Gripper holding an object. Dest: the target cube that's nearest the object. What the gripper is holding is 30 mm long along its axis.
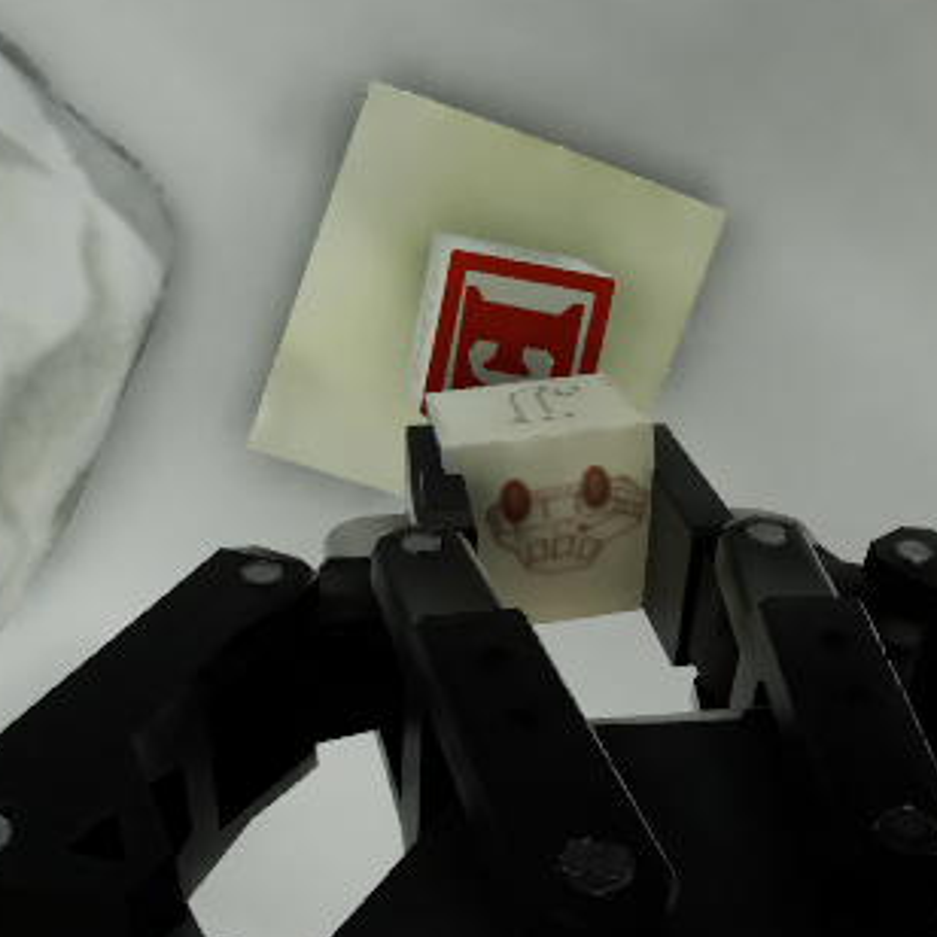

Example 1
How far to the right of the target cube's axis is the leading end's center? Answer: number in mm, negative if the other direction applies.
-0.3
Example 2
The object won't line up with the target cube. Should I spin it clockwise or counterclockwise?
Spin it 17° clockwise.
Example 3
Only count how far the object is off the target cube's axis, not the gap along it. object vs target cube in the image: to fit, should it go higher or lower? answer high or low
high
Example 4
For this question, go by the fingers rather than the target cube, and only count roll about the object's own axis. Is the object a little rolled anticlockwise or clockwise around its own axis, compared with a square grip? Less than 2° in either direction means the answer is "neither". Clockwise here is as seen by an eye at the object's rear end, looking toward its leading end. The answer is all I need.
anticlockwise
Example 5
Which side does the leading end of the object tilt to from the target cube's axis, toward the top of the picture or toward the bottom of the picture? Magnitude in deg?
1° up
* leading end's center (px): (520, 465)
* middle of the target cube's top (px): (518, 347)
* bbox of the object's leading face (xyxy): [423, 371, 611, 557]
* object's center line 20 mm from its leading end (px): (542, 504)
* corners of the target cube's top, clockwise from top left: (450, 245), (618, 278), (582, 443), (418, 416)
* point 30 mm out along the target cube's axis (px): (556, 381)
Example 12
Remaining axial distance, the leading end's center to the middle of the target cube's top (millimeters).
Can't tell exactly from nearly end-on: roughly 0 to 11 mm. A side view would help.
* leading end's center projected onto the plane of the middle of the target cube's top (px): (513, 454)
